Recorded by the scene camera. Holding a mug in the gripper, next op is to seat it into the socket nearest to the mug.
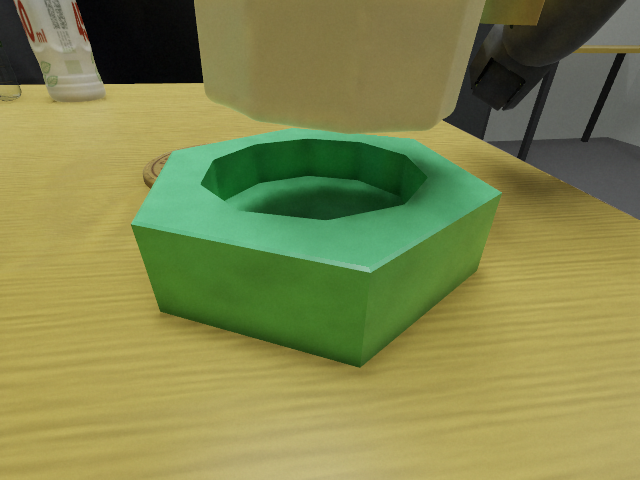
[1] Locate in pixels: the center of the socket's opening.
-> (314, 168)
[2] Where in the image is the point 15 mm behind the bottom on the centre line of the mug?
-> (334, 54)
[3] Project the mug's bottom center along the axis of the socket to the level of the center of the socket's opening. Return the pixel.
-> (328, 171)
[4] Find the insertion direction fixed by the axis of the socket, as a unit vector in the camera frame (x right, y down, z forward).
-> [-0.01, 0.85, 0.53]
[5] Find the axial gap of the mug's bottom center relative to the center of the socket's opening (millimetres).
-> 25.3
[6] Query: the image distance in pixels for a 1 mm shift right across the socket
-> 2.5
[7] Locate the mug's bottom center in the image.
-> (329, 103)
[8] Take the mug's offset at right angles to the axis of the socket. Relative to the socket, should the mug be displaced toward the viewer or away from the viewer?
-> Away from the viewer
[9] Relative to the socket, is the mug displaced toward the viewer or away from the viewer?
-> Toward the viewer
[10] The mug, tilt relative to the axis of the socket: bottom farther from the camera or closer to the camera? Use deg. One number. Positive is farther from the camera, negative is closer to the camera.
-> 1
